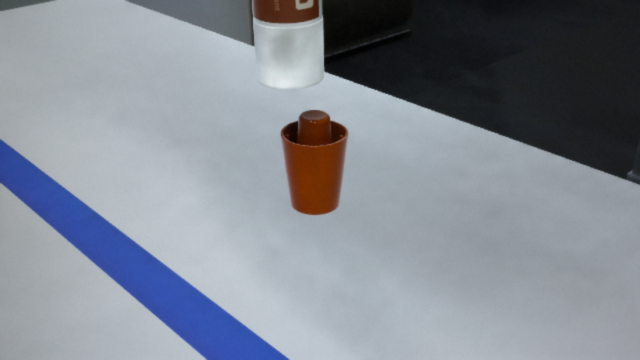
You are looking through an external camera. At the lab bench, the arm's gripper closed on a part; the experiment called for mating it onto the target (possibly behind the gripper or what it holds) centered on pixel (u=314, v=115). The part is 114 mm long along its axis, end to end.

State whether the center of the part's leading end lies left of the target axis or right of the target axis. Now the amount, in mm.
Left, 6.2 mm
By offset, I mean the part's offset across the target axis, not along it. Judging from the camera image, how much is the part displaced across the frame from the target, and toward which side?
6.2 mm toward the left
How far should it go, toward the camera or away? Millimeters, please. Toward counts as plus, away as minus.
-5.4 mm
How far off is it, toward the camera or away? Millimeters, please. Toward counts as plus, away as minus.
+5.4 mm
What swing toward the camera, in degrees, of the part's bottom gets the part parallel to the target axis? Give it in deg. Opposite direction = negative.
1
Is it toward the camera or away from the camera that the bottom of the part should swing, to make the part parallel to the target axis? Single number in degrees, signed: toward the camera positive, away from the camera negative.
1
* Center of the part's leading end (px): (290, 77)
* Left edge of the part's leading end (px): (257, 78)
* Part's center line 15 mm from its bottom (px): (288, 21)
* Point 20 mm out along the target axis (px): (313, 45)
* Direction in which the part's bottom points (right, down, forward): [0.02, 0.87, 0.49]
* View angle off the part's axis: 68 degrees
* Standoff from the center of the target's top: 13.2 mm
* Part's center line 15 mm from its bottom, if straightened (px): (289, 21)
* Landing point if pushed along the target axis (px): (291, 123)
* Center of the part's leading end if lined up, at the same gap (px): (313, 70)
